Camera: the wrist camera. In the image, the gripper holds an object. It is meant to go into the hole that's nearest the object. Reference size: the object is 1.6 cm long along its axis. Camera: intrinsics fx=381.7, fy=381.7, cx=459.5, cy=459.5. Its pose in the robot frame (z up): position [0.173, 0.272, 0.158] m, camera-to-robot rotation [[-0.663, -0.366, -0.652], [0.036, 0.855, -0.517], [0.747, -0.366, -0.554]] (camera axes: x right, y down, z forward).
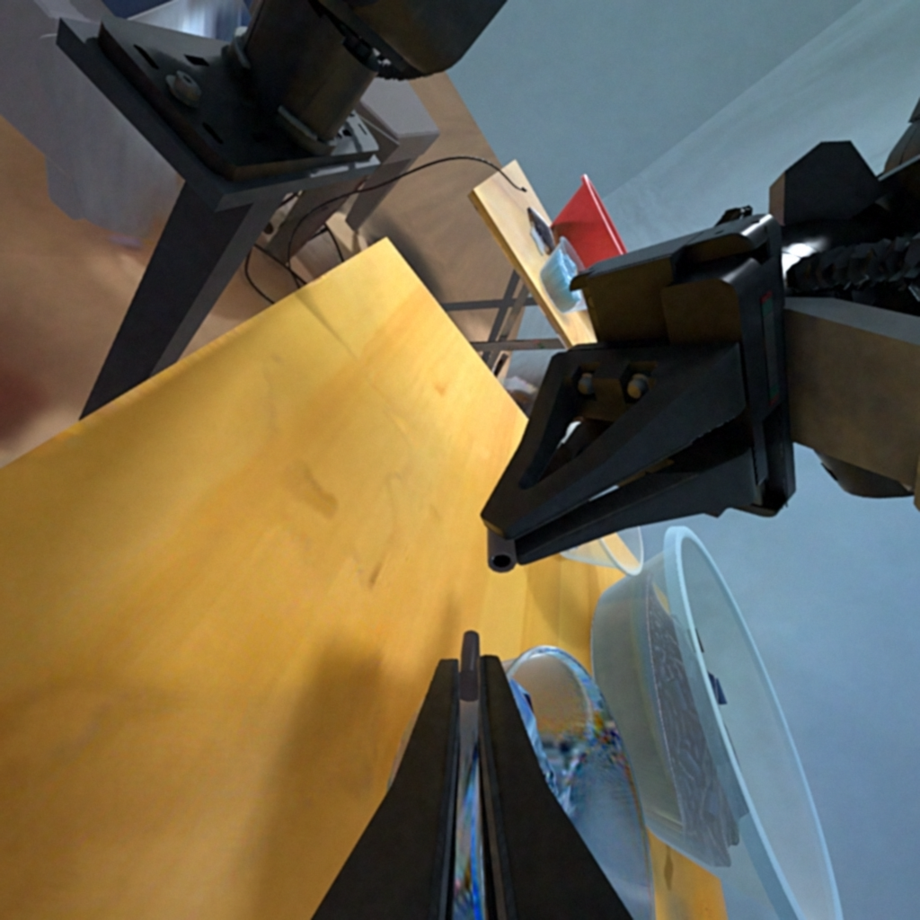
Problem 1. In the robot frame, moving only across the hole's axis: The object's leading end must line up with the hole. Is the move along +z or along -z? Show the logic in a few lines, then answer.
Move right ≈ 8.5 mm, along [-0.62, 0.08, 0.78]
Move farther from the camera ≈ -11.8 mm, along [-0.66, 0.50, -0.57]
z: 8.5 × 0.78 + -11.8 × -0.57 = 13.4 mm
Answer: +z
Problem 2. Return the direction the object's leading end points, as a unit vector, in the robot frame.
[-0.49, -0.82, -0.30]
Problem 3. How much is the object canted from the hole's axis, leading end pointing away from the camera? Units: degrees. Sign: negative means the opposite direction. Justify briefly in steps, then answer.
Leading end at (471, 636)
10 mm back along its center line: (469, 669)
If it were straight, that would be at (469, 671)
The difference has a component of 2.1 px closer to the camera
At about 2.43 px/mm, that's 2.1 / 2.43 = 0.9 mm
Its back end leans asin(0.9 / 10) = 5° that way, so its leading end points farther from the camera
Answer: 5
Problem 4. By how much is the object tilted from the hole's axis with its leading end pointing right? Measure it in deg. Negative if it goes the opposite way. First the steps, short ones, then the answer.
Leading end at (471, 636)
10 mm back along its center line: (469, 669)
If it were straight, that would be at (469, 671)
The difference has a component of 0.1 px right
At about 4.02 px/mm, that's 0.1 / 4.02 = 0.0 mm
Its back end leans asin(0.0 / 10) = 0° that way
Answer: 0
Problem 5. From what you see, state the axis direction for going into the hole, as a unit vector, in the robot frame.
[-0.43, -0.86, -0.25]
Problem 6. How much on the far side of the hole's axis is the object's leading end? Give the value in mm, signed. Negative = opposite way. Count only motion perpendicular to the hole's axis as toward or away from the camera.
11.8
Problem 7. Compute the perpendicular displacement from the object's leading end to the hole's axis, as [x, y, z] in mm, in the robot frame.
[2.5, -5.2, 13.3]
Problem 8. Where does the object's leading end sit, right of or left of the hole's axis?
left
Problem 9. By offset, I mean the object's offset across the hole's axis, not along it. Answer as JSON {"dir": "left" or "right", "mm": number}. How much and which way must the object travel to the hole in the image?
{"dir": "right", "mm": 8.5}
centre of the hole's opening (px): (501, 562)
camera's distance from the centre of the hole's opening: 11.6 cm
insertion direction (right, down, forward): [0.07, -0.49, 0.87]
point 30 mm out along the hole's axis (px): (505, 659)
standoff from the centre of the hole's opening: 15.9 mm
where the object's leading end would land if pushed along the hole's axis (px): (473, 590)
